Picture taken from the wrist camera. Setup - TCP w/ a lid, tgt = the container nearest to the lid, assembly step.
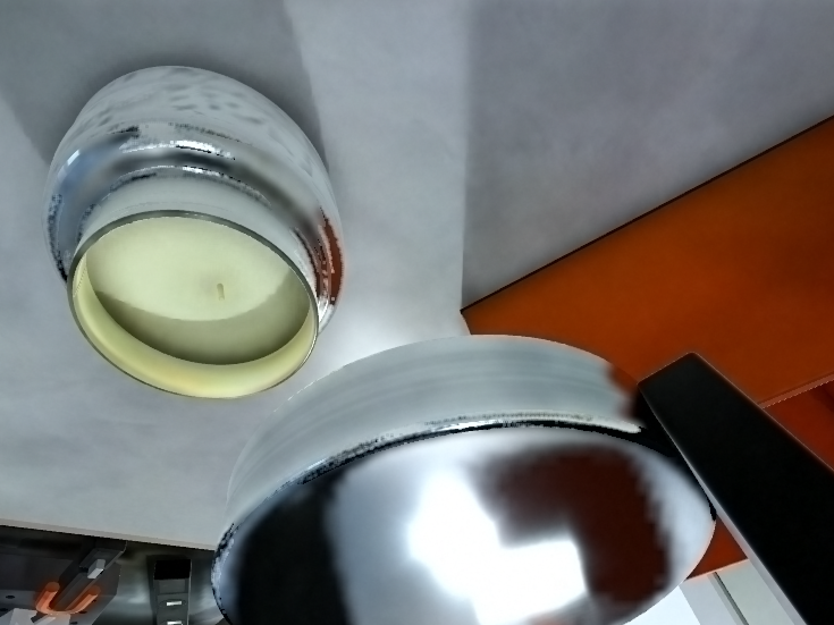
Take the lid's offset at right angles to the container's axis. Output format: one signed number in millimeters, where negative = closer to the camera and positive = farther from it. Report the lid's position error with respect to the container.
-22.5
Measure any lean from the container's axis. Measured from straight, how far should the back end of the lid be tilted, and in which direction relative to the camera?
7°, away from the camera
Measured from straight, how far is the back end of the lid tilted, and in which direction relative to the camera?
7°, toward the camera
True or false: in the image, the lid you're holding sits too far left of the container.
False
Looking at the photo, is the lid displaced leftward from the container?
No
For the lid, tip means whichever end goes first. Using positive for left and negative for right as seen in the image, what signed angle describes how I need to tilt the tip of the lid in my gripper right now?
7°
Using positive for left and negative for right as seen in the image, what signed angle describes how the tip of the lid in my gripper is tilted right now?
-7°
